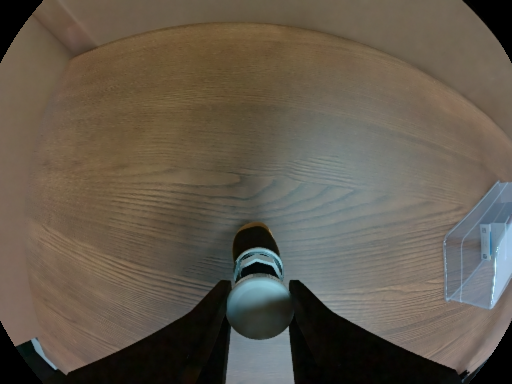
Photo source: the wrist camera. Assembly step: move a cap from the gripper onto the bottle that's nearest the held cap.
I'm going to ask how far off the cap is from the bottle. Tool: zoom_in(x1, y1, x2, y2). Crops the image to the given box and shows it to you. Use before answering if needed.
zoom_in(210, 240, 320, 350)
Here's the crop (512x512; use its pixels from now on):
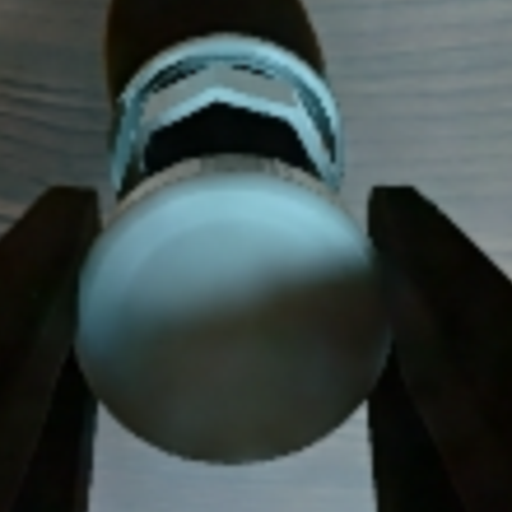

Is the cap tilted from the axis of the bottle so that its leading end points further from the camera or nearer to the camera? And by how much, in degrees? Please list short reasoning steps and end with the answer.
If it were straight, the cap would be seen about 27° from end-on
It's seen about 13° from end-on
Its tail end leans 27 - 13 = 14° nearer to the camera, so its leading end points further from the camera
Answer: further, 14 degrees

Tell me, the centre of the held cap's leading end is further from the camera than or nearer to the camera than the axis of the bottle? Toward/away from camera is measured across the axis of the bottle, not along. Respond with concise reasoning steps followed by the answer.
Leading end at (231, 289), bottle at (226, 191)
Gap along the axis ≈ 8.1 mm
Pushed straight on, it lands at (230, 258)
Its miss has a component of 67.8 px further from the camera
Scale that way ≈ 7.98 px/mm
Offset = 67.8 / 7.98 = 8.5 mm
Answer: further

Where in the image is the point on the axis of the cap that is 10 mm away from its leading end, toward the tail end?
(231, 312)

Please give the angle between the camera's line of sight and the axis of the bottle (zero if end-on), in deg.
20 degrees

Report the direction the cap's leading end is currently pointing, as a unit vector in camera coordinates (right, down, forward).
[0.01, 0.33, 0.94]

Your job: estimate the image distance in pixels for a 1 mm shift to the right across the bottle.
9.1

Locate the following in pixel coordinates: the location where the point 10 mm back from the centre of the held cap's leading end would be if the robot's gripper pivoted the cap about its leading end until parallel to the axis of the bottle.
(232, 334)
